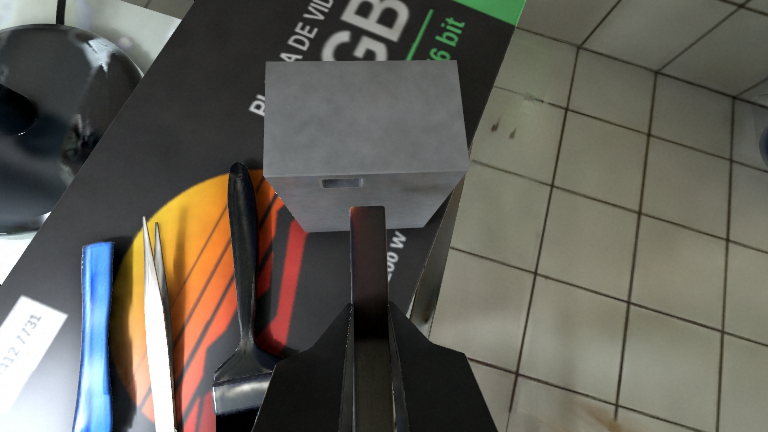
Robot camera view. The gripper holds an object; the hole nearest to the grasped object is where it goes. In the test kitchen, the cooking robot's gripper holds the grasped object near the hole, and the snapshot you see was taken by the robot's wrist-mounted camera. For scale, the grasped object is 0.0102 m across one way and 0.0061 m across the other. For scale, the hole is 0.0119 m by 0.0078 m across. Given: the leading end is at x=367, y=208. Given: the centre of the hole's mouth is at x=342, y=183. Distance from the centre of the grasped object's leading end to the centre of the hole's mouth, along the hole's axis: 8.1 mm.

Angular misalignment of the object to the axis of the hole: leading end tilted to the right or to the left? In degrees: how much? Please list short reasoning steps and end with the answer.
Leading end at x=367, y=208
50 mm back along its center line: x=373, y=393
If it were straight, that would be at x=376, y=393
The difference has a component of 3.5 px to the left
At about 3.85 px/mm, that's 3.5 / 3.85 = 0.9 mm
Its back end leans asin(0.9 / 50) = 1° that way, so its leading end points to the right
=> 1° right
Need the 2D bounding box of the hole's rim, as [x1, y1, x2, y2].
[321, 178, 362, 188]
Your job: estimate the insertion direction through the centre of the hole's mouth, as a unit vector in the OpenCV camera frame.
[-0.06, -0.97, 0.24]
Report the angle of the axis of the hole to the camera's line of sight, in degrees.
71
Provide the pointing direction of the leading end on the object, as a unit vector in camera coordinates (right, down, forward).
[-0.04, -0.97, 0.24]
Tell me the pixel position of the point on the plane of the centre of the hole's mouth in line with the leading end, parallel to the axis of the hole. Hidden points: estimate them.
x=366, y=181
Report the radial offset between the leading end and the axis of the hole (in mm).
7.1
